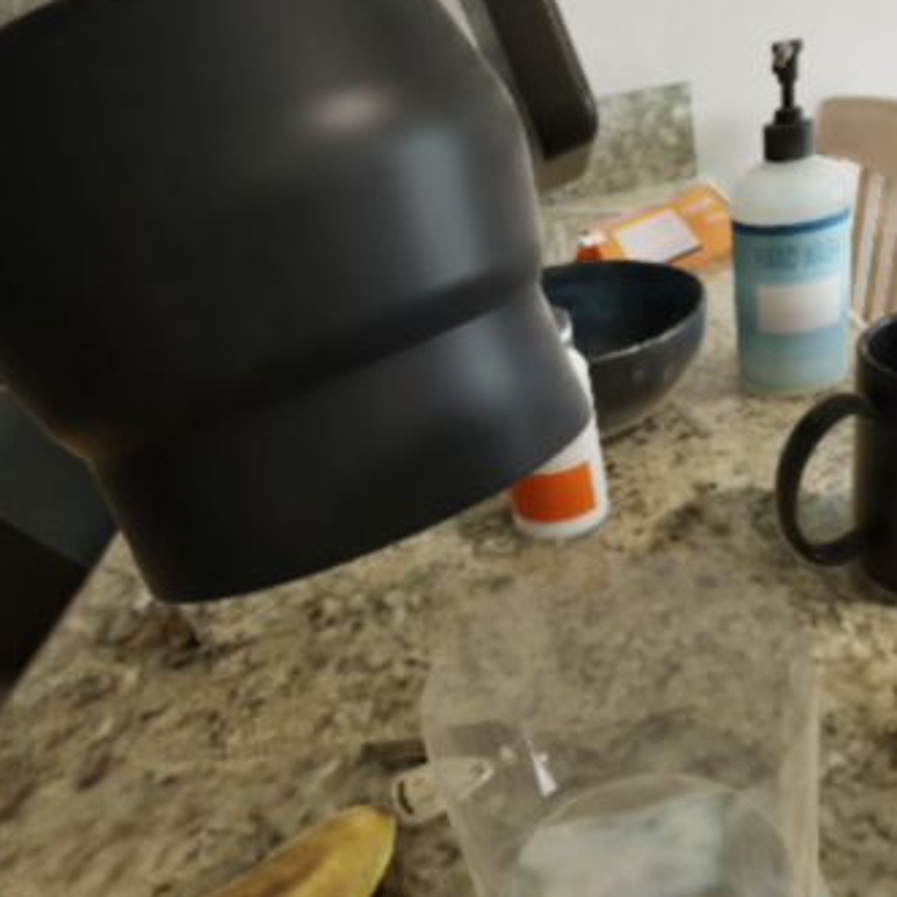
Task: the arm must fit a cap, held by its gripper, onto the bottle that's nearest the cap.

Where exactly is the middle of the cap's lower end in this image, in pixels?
[378, 488]
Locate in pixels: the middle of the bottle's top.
[612, 663]
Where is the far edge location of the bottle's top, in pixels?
[571, 558]
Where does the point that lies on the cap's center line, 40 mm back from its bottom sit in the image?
[194, 82]
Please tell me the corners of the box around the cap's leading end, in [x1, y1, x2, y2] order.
[150, 400, 594, 606]
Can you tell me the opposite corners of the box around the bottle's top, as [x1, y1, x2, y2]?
[423, 551, 811, 823]
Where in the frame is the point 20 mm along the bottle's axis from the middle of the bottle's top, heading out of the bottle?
[585, 512]
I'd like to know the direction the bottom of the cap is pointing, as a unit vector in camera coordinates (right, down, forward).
[0.33, 0.88, 0.33]
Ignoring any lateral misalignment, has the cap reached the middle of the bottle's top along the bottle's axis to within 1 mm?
No
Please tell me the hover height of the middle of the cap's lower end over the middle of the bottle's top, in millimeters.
22.4 mm
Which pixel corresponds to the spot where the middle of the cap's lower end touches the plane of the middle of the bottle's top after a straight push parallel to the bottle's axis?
[431, 649]
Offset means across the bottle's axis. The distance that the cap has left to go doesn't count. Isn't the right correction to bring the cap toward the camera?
Yes
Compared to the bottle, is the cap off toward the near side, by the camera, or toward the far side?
Toward the far side, 10.5 mm.
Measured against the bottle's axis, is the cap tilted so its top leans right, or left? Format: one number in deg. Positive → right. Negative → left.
-8
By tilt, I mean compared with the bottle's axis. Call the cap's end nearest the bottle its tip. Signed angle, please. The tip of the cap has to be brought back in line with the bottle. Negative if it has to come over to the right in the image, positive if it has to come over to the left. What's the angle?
8°
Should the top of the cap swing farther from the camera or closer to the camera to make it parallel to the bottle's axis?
Closer
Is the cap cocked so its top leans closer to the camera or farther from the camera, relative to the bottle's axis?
Farther
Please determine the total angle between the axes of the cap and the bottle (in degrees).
17°
